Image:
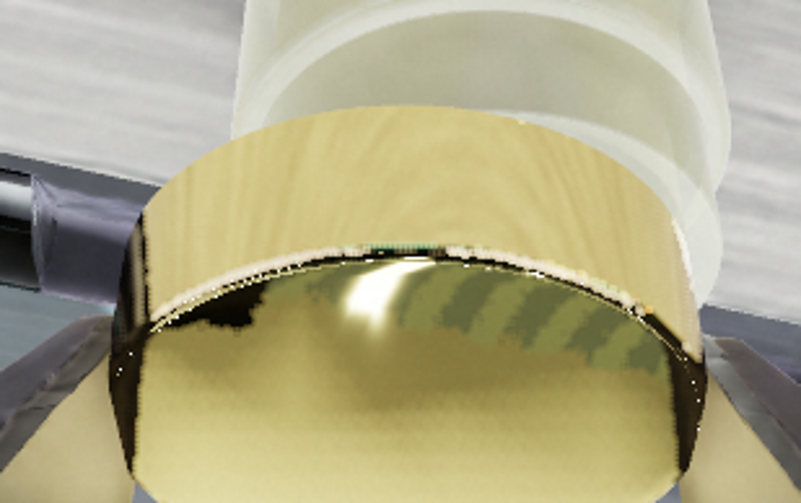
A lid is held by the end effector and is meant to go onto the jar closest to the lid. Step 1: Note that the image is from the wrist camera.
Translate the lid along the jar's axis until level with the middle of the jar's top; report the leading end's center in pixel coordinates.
(407,256)
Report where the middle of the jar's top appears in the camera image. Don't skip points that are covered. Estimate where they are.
(484,269)
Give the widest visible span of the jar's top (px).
475 px
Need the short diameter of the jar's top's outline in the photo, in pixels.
284 px
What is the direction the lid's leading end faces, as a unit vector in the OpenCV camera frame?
[0.00, -0.70, 0.71]
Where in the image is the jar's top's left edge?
(246,272)
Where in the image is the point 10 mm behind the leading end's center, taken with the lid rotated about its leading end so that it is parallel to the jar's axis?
(406,382)
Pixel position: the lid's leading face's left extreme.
(126,297)
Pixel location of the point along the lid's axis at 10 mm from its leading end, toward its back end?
(406,382)
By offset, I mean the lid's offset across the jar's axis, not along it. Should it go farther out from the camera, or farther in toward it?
Farther out from the camera, 2.3 mm.
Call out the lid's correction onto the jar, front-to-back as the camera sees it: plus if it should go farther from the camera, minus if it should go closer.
+2.3 mm
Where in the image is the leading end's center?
(406,293)
